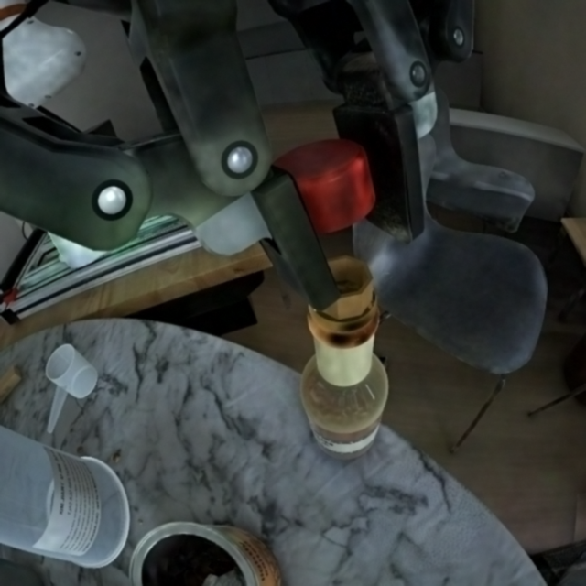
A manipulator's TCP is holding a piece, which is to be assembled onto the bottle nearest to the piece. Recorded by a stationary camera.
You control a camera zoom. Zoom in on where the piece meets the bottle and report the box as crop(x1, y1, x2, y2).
crop(150, 90, 410, 350)
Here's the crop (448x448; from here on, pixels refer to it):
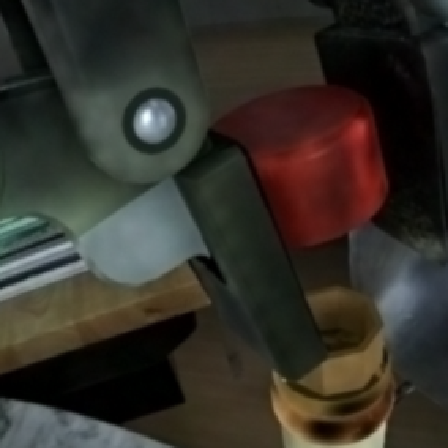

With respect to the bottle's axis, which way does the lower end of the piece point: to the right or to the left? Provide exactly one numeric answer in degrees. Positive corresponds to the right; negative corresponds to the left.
9

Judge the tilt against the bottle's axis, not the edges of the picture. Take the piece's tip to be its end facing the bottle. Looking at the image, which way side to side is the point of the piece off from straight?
Right

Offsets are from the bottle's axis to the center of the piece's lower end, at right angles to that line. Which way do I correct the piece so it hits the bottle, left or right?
right

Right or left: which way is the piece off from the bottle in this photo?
It's off to the left.
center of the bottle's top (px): (330, 320)
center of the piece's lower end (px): (307, 197)
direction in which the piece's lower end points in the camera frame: [0.32, 0.64, 0.71]
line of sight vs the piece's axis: 58 degrees
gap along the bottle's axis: 26.6 mm
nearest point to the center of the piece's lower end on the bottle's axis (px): (321, 194)
